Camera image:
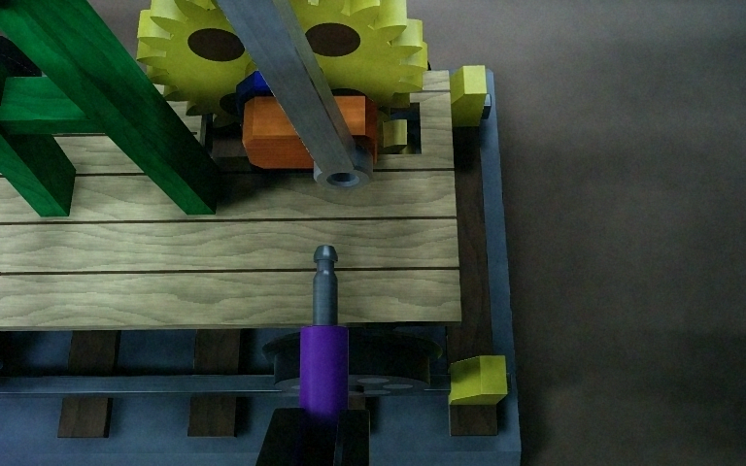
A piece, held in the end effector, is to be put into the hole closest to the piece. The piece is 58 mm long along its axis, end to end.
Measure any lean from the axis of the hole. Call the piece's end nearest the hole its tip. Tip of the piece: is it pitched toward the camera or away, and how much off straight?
Toward, 5.7°
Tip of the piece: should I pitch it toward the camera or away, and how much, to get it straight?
Away, 5.7°
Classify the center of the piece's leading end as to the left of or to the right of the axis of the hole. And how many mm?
left, 4.1 mm
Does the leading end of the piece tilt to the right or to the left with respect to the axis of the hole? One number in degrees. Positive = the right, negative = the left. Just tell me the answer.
-0.3
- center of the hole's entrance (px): x=343, y=179
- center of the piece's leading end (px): x=325, y=246
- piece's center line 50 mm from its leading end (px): x=323, y=461
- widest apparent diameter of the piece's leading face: 21 px
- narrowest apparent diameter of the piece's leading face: 5 px
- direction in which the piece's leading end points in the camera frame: [-0.01, -0.97, 0.24]
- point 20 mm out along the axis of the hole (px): x=342, y=254
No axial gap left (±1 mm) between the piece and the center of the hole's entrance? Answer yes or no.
no
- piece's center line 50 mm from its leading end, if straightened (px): x=322, y=462
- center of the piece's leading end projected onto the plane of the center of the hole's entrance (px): x=326, y=178
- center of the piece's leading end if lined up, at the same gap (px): x=342, y=247
